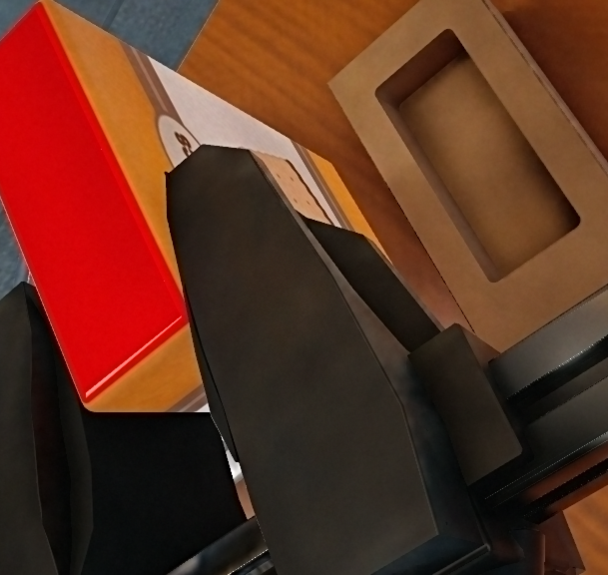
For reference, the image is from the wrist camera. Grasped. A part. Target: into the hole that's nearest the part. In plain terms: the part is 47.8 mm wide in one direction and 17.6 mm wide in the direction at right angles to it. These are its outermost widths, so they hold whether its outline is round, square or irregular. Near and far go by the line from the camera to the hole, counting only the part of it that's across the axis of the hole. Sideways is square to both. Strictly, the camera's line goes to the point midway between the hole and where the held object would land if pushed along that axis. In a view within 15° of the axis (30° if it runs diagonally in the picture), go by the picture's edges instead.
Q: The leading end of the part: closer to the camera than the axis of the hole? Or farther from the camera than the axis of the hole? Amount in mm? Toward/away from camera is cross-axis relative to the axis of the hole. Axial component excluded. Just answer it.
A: farther, 4.5 mm

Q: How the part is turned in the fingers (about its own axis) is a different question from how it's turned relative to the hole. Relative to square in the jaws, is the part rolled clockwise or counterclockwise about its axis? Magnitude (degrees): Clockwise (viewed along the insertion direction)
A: counterclockwise, 0.8°

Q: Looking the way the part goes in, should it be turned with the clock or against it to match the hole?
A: With it

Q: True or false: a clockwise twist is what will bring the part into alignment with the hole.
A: True

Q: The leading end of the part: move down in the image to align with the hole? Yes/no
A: no

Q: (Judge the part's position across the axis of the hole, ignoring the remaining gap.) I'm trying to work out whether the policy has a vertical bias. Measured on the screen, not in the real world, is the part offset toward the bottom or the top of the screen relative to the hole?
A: Bottom

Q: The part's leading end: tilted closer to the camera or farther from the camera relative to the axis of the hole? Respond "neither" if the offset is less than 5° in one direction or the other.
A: neither

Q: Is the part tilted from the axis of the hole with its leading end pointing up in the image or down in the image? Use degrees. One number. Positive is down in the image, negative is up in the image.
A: 3.9

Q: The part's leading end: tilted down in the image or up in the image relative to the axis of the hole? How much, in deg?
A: down, 3.9°

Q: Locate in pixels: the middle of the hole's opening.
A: (470, 151)

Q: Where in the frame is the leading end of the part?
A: (355, 283)

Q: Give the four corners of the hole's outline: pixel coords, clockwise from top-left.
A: (372, 91), (449, 25), (583, 222), (491, 285)

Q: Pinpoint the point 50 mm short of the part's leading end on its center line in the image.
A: (190, 230)

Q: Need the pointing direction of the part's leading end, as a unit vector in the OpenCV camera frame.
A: [0.44, 0.14, 0.89]

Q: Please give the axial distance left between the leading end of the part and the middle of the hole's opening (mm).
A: 17.0 mm

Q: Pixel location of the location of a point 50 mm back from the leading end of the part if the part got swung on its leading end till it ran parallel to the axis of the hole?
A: (175, 250)

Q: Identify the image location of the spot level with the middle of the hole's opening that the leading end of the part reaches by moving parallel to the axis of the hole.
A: (395, 290)

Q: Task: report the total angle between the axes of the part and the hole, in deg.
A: 4.1°
